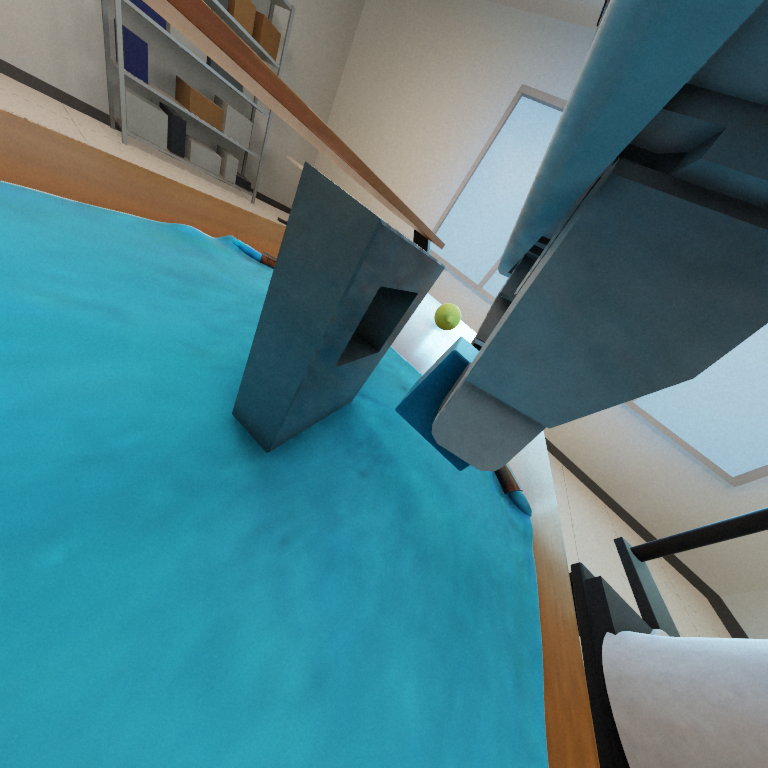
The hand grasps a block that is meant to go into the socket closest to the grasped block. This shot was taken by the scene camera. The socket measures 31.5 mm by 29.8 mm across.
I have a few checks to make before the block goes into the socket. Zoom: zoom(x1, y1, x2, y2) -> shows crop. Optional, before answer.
zoom(280, 210, 480, 410)
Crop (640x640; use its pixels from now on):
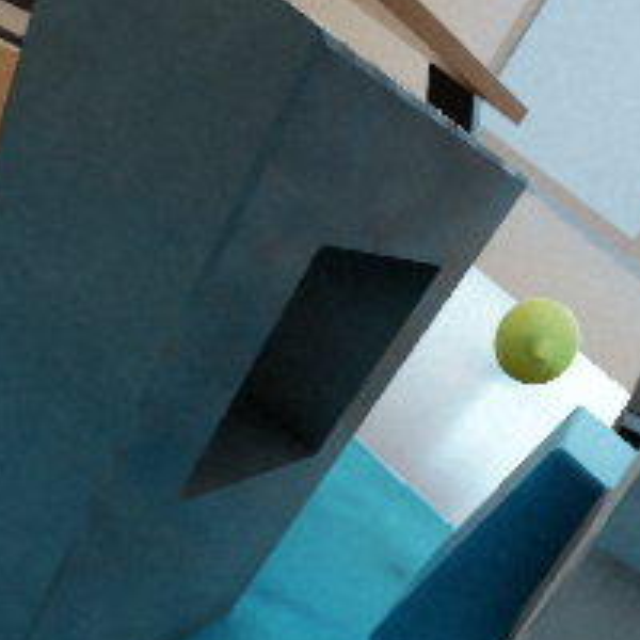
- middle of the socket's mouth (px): [317, 377]
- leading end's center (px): [480, 511]
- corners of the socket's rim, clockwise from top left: [321, 243], [443, 266], [315, 455], [172, 505]
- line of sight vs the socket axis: 71 degrees
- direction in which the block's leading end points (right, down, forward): [-0.73, -0.68, 0.06]
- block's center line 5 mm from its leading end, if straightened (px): [515, 542]
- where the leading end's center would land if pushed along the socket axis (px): [326, 377]

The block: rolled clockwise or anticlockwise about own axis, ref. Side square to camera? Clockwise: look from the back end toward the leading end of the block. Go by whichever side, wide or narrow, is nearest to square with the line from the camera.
anticlockwise

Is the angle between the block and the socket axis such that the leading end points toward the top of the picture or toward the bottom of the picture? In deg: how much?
1 degree up

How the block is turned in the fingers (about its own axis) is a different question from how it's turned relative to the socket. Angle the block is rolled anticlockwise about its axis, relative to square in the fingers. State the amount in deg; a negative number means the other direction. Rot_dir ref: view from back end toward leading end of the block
-2

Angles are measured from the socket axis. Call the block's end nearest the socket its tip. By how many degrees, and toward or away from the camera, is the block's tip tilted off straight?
6 degrees, toward the camera.

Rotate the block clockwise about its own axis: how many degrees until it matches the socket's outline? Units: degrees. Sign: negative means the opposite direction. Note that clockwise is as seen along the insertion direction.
-2

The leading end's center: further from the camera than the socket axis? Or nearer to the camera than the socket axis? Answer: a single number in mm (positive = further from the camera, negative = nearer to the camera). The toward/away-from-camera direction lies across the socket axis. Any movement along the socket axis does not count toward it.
2

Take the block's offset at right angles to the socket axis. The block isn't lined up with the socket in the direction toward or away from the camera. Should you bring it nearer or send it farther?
Nearer
